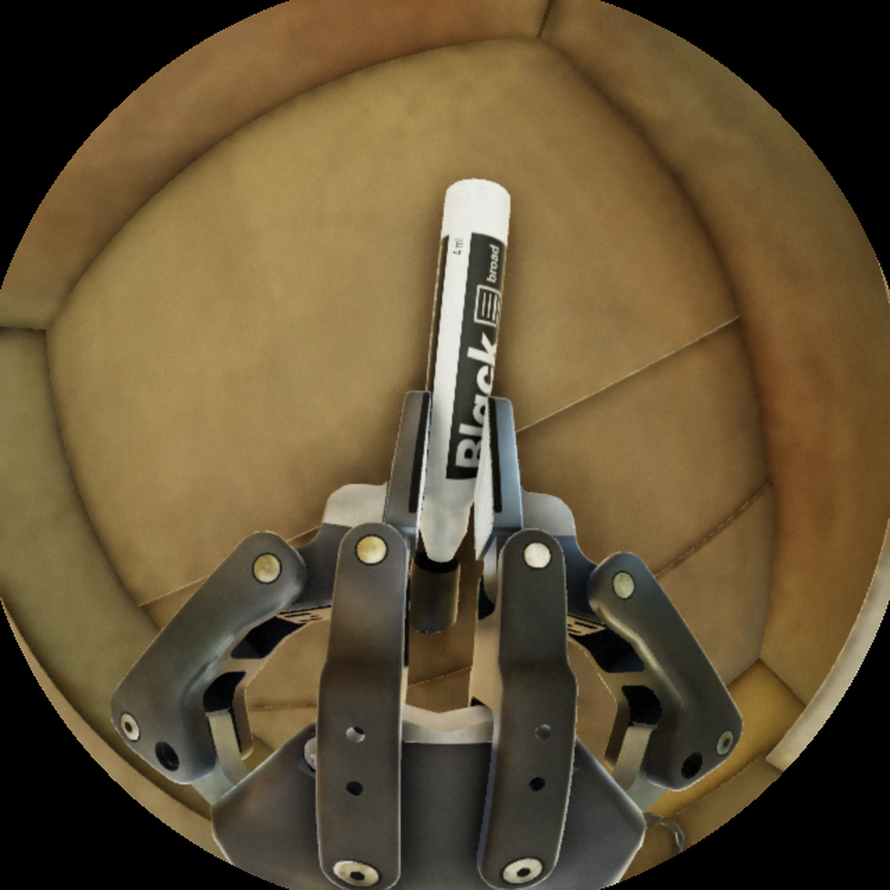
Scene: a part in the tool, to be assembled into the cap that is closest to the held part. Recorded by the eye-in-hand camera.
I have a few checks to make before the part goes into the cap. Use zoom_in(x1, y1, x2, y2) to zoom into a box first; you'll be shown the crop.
zoom_in(250, 380, 480, 610)
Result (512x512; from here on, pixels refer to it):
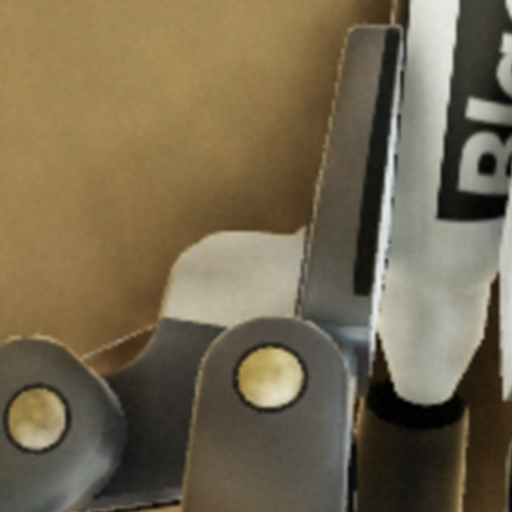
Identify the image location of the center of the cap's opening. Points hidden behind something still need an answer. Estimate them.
(414,403)
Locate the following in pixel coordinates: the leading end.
(423,389)
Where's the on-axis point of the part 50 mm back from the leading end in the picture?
(463,30)
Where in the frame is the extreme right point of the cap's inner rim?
(466,410)
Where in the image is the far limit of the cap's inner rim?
(418,381)
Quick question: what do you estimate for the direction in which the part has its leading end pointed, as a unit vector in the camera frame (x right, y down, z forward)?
[-0.10, 0.97, 0.22]
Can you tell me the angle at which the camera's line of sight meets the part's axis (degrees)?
57.8 degrees
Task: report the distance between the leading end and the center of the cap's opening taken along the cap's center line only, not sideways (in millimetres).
2.7 mm
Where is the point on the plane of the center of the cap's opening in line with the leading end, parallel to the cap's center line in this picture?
(421,405)
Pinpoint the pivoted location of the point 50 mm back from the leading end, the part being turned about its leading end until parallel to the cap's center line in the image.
(471,31)
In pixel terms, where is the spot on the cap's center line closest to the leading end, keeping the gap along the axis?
(417,387)
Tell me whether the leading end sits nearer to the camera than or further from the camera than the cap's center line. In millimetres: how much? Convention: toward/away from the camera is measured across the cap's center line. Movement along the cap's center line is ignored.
Nearer, 0.3 mm
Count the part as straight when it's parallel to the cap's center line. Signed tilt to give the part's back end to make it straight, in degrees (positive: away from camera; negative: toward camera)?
+4.3°
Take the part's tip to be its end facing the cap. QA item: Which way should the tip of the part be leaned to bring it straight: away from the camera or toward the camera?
The tip should be leaned 4.3° toward the camera.
